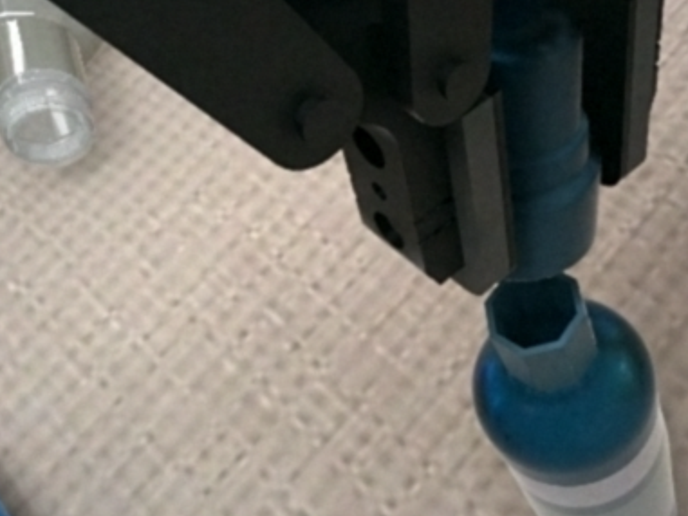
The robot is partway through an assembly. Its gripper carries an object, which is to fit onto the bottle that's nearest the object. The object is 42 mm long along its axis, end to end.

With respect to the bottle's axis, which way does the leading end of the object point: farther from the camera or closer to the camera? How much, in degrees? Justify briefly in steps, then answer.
Leading end at [523, 229]
30 mm back along its center line: [513, 91]
If it were straight, that would be at [483, 118]
The difference has a component of 17.6 px farther from the camera
At about 5.21 px/mm, that's 17.6 / 5.21 = 3.4 mm
Its tail end leans asin(3.4 / 30) = 7° that way, so its leading end points closer to the camera
So: 7° closer
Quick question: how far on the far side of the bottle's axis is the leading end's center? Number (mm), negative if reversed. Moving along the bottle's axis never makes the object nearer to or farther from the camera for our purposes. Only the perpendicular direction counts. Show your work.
Leading end at [523, 229], bottle at [534, 308]
Gap along the axis ≈ 17.7 mm
Pushed straight on, it lands at [541, 279]
Its miss has a component of 24.3 px farther from the camera
Scale that way ≈ 4.76 px/mm
Offset = 24.3 / 4.76 = 5.1 mm
So: 5.1
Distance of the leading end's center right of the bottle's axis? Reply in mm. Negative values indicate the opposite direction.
3.1
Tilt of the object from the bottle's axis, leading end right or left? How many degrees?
10° left
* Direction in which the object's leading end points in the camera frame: [0.07, 0.69, 0.72]
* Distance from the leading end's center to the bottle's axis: 6.0 mm
